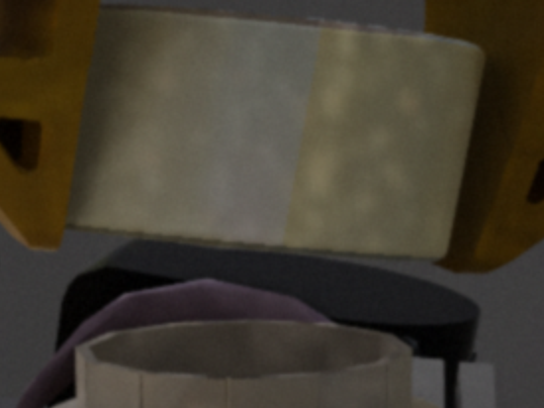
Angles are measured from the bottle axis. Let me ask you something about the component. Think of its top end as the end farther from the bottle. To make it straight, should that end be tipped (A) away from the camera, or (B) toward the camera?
B

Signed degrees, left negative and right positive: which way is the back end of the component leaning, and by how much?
+7°

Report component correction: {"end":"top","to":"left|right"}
{"end":"top","to":"left"}

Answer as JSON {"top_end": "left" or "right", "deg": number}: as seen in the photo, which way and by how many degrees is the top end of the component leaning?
{"top_end": "right", "deg": 7}
